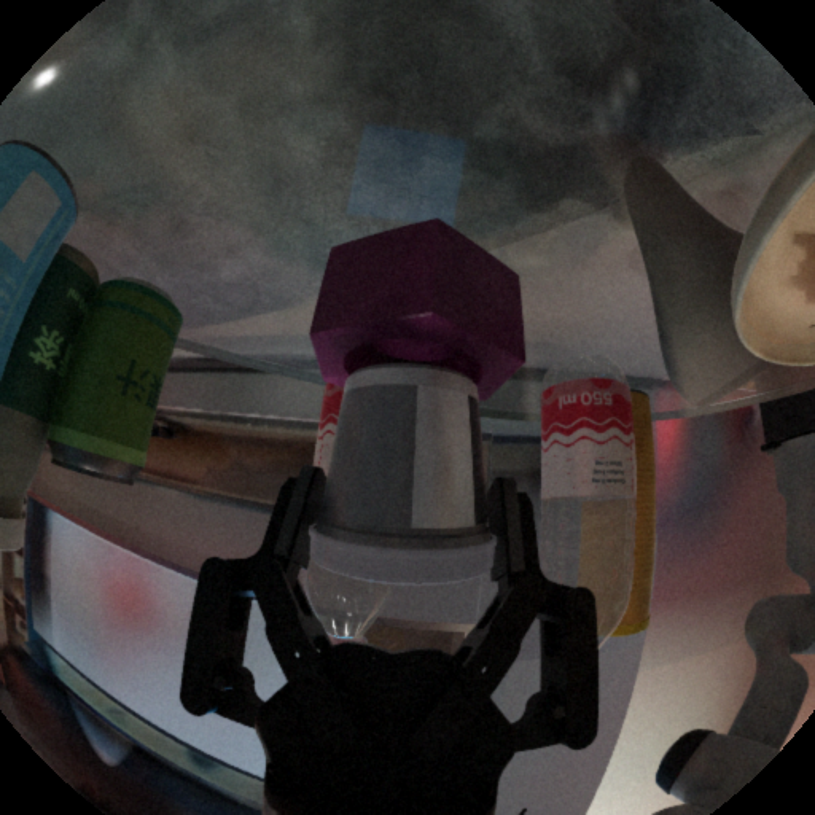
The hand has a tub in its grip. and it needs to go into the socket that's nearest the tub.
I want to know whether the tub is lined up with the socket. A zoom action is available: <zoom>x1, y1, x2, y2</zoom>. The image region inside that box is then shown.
<zoom>150, 230, 610, 690</zoom>
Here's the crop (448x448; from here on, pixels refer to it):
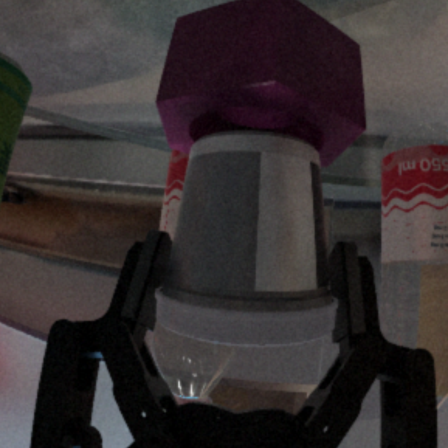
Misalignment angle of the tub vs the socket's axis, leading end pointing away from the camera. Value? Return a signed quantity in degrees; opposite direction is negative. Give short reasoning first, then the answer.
If it were straight, the tub would be seen about 69° from end-on
It's seen about 74° from end-on
Its back end leans 74 - 69 = 5° away from the camera, so its leading end points toward the camera
=> -5
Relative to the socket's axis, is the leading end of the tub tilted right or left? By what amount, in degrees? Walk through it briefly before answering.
Leading end at (255, 150)
50 mm back along its center line: (248, 275)
If it were straight, that would be at (244, 275)
The difference has a component of 3.8 px right
At about 2.63 px/mm, that's 3.8 / 2.63 = 1.4 mm
Its back end leans asin(1.4 / 50) = 2° that way, so its leading end points left
=> left, 2°
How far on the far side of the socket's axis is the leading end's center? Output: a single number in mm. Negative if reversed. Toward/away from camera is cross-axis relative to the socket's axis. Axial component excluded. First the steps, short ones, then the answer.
Leading end at (255, 150), socket at (256, 139)
Gap along the axis ≈ 9.7 mm
Pushed straight in, it lands at (257, 129)
Its miss has a component of 10.8 px toward the camera
Scale that way ≈ 0.93 px/mm
Offset = 10.8 / 0.93 = 11.6 mm
=> -11.6
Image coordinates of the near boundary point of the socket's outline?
(259, 107)
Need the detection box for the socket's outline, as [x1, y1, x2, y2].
[188, 106, 324, 162]
